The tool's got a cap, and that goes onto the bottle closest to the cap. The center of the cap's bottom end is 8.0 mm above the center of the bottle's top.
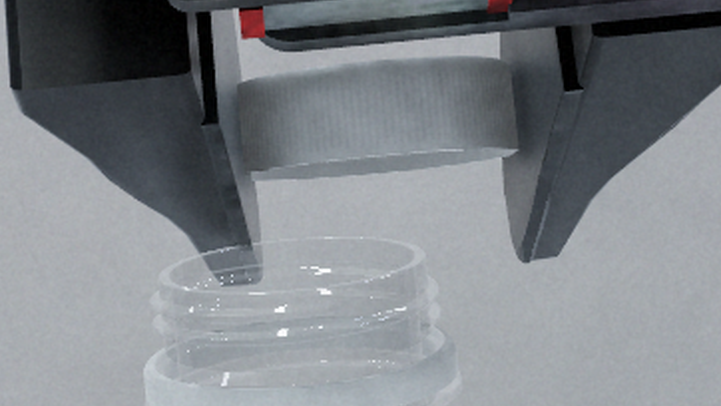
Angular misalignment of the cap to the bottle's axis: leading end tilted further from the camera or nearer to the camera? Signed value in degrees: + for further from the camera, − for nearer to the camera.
-13

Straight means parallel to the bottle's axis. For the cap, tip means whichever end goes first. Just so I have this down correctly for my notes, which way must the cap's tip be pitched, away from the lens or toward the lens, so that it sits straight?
Away

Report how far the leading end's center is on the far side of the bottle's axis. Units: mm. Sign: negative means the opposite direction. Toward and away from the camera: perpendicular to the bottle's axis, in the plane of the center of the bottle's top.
22.7

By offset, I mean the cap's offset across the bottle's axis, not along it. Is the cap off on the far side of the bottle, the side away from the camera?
Yes

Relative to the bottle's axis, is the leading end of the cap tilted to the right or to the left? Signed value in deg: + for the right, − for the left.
0

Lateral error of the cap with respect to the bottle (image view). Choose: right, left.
Right
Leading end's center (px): [376, 165]
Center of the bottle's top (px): [291, 263]
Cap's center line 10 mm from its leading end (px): [370, 92]
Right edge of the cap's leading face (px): [520, 152]
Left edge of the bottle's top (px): [156, 275]
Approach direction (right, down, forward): [0.09, 0.97, 0.22]
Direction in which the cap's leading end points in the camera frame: [0.09, 1.00, -0.01]
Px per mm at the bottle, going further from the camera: 1.5
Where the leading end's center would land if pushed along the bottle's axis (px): [381, 223]
